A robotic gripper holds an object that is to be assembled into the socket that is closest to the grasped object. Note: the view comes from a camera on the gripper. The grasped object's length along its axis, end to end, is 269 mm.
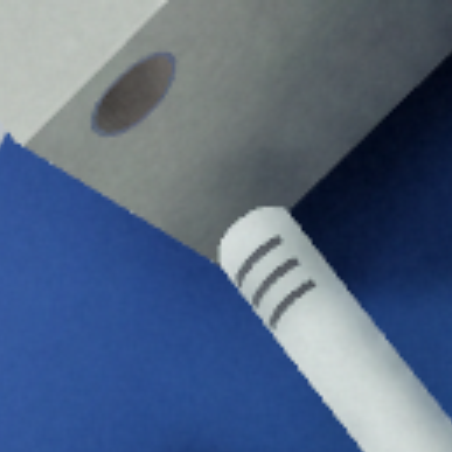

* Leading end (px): [247, 230]
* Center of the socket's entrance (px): [134, 95]
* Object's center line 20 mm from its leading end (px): [378, 388]
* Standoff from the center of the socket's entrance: 19.5 mm
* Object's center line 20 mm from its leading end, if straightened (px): [381, 389]
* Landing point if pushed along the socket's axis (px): [120, 80]
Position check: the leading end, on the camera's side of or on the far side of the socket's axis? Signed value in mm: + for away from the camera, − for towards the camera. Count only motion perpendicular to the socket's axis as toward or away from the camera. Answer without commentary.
-3.5
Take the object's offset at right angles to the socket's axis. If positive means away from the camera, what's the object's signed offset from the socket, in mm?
-3.5 mm
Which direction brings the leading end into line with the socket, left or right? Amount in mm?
Right, 0.2 mm
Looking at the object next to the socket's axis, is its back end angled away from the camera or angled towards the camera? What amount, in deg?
Towards, 1°
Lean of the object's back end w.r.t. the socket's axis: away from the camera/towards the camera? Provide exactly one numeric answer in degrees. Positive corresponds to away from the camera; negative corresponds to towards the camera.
-1
